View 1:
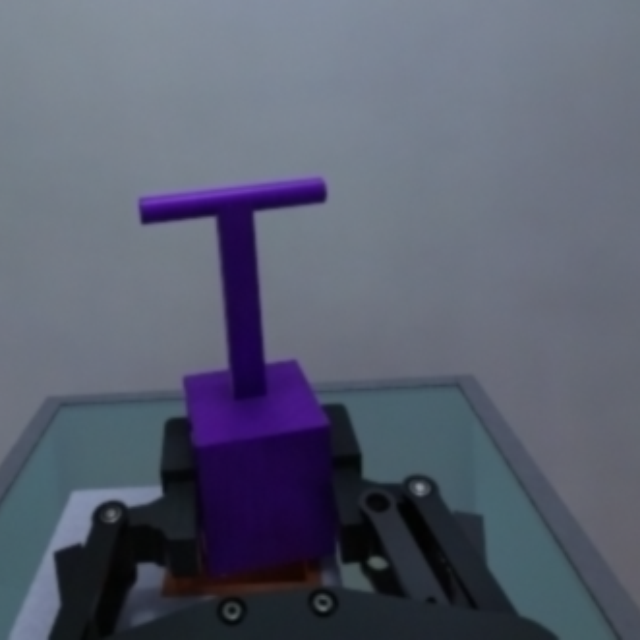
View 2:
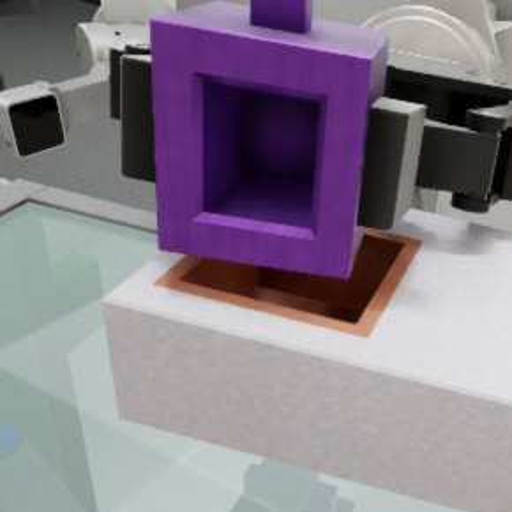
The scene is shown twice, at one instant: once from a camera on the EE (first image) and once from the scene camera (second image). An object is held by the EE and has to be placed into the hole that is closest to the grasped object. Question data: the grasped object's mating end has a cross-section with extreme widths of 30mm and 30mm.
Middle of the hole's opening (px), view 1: (242, 539)
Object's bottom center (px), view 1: (260, 520)
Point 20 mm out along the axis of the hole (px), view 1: (236, 464)
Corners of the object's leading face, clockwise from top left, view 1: (194, 490), (303, 471), (337, 554), (208, 579)
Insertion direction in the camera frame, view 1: [0.08, 0.99, 0.14]
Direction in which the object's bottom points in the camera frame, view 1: [0.08, 0.97, 0.23]
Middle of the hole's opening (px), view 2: (301, 260)
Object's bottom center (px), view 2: (275, 231)
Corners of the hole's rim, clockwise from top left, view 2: (177, 280), (257, 208), (405, 243), (356, 324)
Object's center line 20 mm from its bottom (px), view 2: (280, 117)
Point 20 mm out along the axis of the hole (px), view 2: (305, 154)
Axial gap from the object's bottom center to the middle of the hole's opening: 4.7 mm
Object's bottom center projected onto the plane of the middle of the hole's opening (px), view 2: (275, 255)
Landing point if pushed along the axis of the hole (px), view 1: (262, 537)
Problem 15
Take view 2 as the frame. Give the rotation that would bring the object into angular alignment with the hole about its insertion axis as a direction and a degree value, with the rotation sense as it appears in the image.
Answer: clockwise 10 deg
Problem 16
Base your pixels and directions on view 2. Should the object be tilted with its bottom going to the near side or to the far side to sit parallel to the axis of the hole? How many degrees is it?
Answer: 5 degrees to the far side
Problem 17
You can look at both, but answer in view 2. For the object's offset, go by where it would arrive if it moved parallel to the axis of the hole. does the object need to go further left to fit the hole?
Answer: no
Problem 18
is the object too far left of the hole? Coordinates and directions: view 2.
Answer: yes
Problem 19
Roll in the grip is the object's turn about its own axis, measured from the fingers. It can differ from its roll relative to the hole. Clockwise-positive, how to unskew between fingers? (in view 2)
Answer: +7°
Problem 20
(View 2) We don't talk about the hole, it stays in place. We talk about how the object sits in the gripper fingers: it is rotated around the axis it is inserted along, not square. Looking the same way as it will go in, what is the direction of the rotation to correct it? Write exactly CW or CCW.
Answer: CW
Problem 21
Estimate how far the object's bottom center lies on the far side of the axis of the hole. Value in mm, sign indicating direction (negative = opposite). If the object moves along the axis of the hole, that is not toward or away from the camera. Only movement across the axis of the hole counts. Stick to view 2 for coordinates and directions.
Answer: 1.5
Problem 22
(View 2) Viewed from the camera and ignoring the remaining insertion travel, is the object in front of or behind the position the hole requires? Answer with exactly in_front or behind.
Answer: behind
